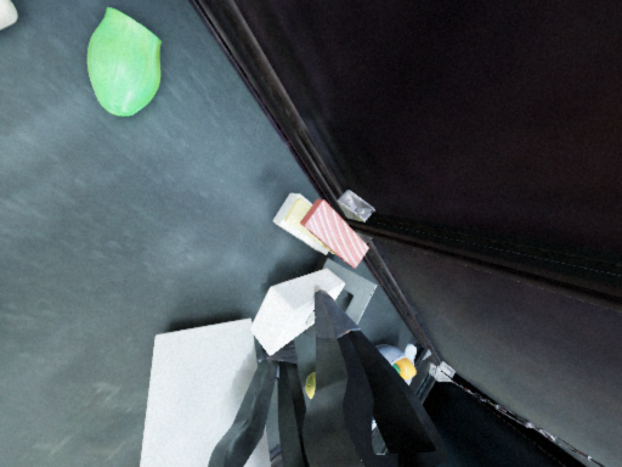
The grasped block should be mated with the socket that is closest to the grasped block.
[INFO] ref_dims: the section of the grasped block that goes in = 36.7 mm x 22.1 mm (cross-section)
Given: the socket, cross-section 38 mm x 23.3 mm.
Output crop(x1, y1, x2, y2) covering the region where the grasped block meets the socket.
crop(240, 220, 370, 350)
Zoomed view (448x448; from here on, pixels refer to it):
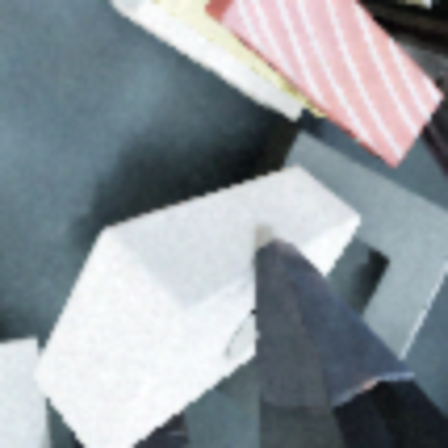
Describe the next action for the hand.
Swing the grasped block's rear end 15° right and 13° up in the image, pivoting on its leading end. Turn it 8° counterclockwise, as seen from its rear end. Shift the grasped block 3.4 mm right and 14.3 mm down in the image. Then guide it straight in.
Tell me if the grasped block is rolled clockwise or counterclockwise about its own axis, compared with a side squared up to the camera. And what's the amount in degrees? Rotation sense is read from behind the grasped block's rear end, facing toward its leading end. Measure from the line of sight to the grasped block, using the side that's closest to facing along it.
counterclockwise, 26°
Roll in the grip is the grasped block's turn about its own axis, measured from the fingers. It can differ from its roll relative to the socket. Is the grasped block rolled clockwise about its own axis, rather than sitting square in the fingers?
no
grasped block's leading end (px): x=296, y=243
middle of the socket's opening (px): x=319, y=298
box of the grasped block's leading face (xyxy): [235, 162, 364, 325]
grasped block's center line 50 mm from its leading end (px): x=176, y=308
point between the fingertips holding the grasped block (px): x=214, y=300
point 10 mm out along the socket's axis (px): x=311, y=302
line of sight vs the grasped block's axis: 33°
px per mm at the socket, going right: 3.7
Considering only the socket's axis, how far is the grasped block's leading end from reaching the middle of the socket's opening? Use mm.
Can't tell exactly when looking along the axis: probably 1 to 21 mm. A look from the side would settle it.
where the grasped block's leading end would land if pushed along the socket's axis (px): x=305, y=243
